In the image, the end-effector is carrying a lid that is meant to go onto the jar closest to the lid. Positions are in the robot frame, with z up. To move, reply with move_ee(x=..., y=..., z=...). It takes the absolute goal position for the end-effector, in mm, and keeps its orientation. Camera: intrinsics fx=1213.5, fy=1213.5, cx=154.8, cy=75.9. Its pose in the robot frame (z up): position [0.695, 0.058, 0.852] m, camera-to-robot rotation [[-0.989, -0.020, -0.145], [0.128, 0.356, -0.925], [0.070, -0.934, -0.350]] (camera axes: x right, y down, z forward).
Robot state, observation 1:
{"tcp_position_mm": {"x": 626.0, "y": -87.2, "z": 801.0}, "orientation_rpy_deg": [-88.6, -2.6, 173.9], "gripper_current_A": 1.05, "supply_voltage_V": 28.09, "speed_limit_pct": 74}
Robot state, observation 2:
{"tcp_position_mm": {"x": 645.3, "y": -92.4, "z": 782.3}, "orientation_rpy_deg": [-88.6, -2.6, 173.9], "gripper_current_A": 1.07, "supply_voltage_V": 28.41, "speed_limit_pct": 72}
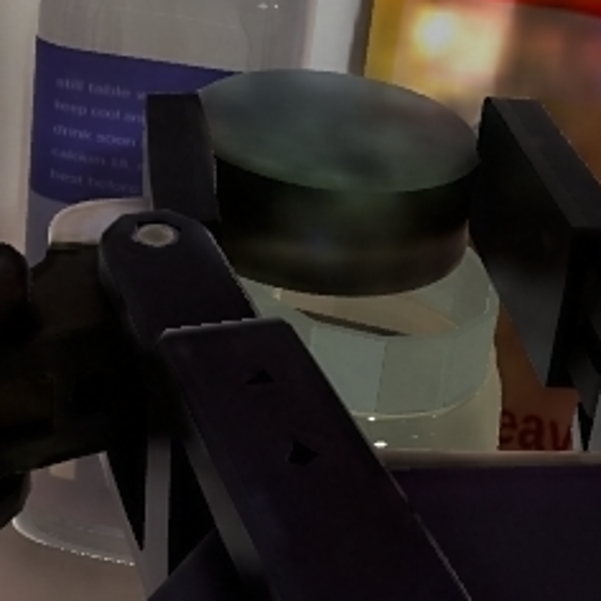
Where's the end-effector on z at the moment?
782.3
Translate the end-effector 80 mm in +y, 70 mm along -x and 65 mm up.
move_ee(x=575.3, y=-12.4, z=847.3)
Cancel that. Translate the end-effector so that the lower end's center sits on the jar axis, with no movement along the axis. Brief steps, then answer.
Now at {"x": 645.3, "y": -92.4, "z": 782.3}
Move by {"x": -7.8, "y": 4.0, "z": 0.0}
x: 645.3 - 7.8 = 637.5
y: -92.4 + 4.0 = -88.4
z: 782.3 + 0.0 = 782.3
Answer: move_ee(x=637.5, y=-88.4, z=782.3)
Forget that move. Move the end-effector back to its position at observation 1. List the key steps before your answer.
Now at {"x": 645.3, "y": -92.4, "z": 782.3}
Move by {"x": -19.3, "y": 5.2, "z": 18.7}
x: 645.3 - 19.3 = 626.0
y: -92.4 + 5.2 = -87.2
z: 782.3 + 18.7 = 801.0
Answer: move_ee(x=626.0, y=-87.2, z=801.0)
